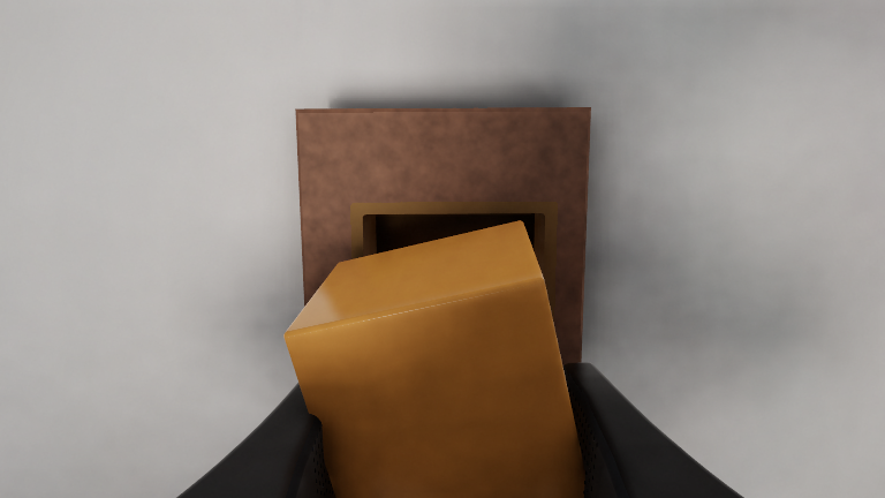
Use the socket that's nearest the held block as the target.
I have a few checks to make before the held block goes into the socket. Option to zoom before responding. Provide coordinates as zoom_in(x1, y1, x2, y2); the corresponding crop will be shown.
zoom_in(210, 118, 590, 498)
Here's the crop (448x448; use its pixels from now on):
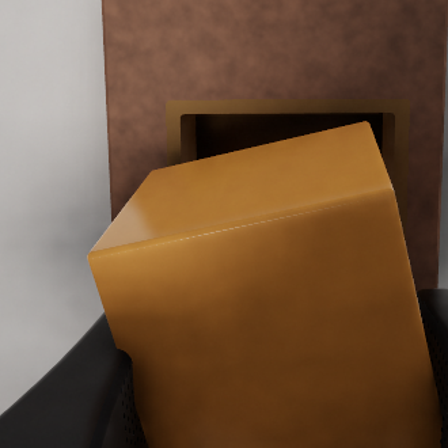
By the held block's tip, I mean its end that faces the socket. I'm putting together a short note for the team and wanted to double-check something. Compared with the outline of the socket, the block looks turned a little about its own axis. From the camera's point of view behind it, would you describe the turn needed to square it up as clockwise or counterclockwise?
Clockwise
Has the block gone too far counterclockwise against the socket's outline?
Yes
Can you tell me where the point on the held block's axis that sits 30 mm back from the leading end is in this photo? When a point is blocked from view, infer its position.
(276, 326)
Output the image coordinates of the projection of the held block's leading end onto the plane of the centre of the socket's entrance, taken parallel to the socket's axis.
(284, 233)
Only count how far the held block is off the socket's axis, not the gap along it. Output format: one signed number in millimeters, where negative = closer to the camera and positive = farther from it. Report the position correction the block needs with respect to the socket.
-3.3
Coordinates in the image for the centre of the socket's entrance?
(286, 217)
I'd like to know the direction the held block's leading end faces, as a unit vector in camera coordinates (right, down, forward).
[0.05, -0.25, 0.97]
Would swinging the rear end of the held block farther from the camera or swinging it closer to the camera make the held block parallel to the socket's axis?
Closer
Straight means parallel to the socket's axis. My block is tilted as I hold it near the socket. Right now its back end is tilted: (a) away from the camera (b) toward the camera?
a
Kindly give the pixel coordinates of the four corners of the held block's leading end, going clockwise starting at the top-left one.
(148, 168), (368, 119), (412, 325), (205, 364)
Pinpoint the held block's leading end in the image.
(283, 248)
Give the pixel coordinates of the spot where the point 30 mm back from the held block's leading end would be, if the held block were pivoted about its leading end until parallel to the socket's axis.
(278, 312)
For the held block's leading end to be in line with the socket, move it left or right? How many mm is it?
Right, 0.3 mm
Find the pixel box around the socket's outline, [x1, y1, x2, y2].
[179, 112, 395, 317]
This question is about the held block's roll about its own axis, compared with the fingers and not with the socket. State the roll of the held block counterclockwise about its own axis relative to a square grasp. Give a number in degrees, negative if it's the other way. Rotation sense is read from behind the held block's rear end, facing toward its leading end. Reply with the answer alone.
+14
